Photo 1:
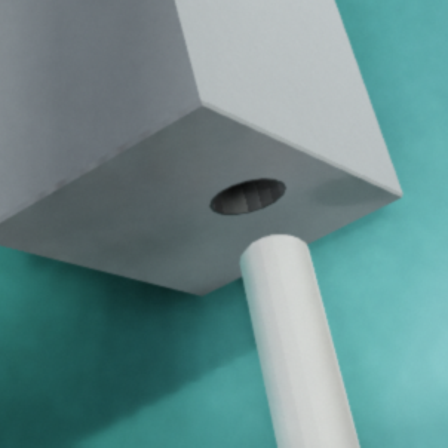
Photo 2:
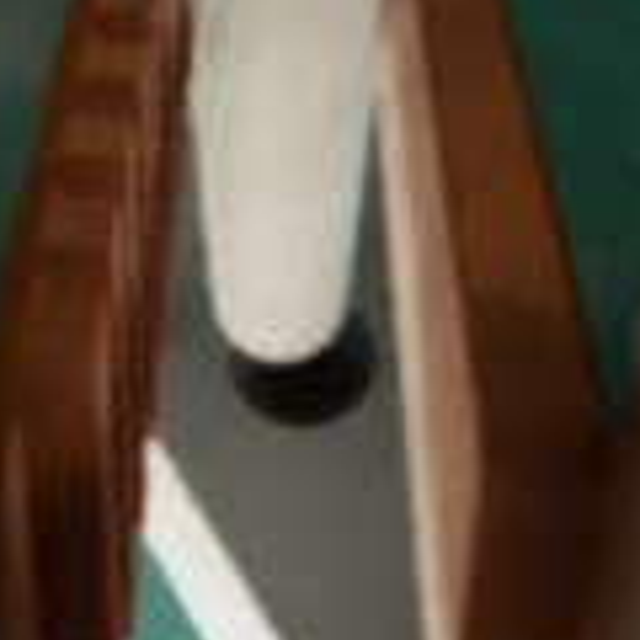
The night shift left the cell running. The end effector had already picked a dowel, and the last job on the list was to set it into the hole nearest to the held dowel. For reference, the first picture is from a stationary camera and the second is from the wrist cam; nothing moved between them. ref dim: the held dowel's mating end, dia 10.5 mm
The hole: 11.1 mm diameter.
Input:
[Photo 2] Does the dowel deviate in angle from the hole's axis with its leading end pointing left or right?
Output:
Left
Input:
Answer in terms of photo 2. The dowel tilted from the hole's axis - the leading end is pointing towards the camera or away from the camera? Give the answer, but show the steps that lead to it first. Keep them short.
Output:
If it were straight, the dowel would be seen about 30° from end-on
It's seen about 19° from end-on
Its rear end leans 30 - 19 = 11° towards the camera, so its leading end points away from the camera
Final answer: Away
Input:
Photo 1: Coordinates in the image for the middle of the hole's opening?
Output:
(248, 197)
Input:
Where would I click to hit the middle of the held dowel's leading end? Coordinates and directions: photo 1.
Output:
(272, 250)
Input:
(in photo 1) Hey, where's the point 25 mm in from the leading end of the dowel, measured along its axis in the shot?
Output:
(308, 405)
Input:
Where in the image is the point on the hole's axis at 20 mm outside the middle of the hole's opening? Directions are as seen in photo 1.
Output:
(281, 320)
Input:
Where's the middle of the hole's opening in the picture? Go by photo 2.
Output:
(303, 359)
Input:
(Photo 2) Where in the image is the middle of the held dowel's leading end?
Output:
(279, 299)
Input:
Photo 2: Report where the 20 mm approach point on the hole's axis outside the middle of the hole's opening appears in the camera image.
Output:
(294, 227)
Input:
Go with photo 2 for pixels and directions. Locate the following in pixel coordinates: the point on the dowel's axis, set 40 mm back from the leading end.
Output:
(283, 63)
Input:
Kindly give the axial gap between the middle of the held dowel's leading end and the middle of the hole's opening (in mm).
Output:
9.4 mm
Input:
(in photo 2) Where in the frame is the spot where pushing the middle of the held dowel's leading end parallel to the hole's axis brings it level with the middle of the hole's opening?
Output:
(284, 356)
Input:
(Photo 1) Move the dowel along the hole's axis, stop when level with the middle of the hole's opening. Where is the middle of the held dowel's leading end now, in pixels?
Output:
(257, 195)
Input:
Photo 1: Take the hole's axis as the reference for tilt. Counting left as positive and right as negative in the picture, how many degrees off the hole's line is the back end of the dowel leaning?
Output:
2°
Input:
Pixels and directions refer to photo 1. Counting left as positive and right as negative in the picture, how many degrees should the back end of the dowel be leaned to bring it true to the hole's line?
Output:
-2°
